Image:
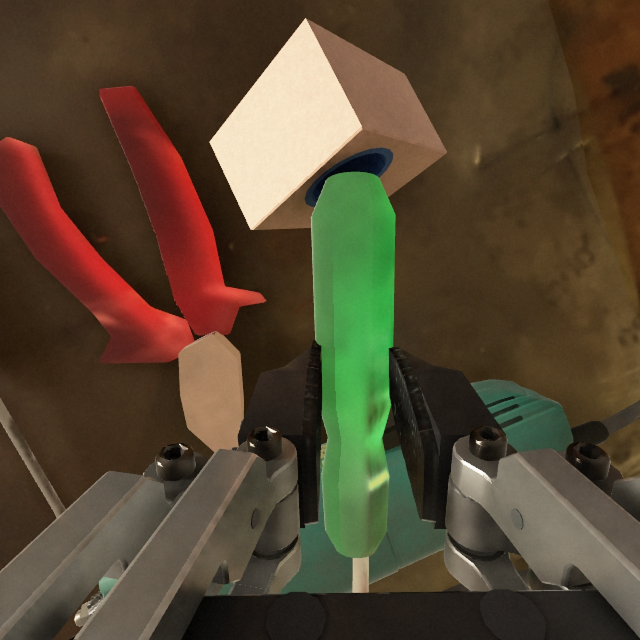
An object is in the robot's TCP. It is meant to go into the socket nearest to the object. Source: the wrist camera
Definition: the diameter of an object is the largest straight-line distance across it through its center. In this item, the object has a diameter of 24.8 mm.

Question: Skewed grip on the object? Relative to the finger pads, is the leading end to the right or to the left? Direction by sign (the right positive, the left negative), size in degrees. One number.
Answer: 0
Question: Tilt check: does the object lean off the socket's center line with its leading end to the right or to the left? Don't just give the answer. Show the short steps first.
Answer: Leading end at (352, 180)
50 mm back along its center line: (353, 348)
If it were straight, that would be at (429, 331)
The difference has a component of 75.4 px to the left
At about 3.45 px/mm, that's 75.4 / 3.45 = 21.9 mm
Its rear end leans asin(21.9 / 50) = 26° that way, so its leading end points to the right
Answer: right
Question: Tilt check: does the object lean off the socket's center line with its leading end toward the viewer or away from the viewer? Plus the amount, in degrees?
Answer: toward, 1°
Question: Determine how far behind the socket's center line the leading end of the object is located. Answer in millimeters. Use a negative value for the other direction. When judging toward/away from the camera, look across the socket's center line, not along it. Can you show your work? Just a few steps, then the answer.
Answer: Leading end at (352, 180), socket at (348, 179)
Gap along the axis ≈ 4.3 mm
Pushed straight in, it lands at (346, 168)
Its miss has a component of 11.4 px toward the viewer
Scale that way ≈ 1.24 px/mm
Offset = 11.4 / 1.24 = 9.2 mm
Answer: -9.2
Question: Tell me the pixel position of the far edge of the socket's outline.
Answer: (355, 192)
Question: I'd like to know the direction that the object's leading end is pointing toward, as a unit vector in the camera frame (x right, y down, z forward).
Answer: [-0.01, -1.00, 0.00]
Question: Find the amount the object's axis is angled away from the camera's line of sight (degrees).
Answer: 72°
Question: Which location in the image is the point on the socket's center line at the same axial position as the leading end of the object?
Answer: (354, 191)
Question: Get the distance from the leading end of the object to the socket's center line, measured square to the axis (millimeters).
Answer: 9.2 mm
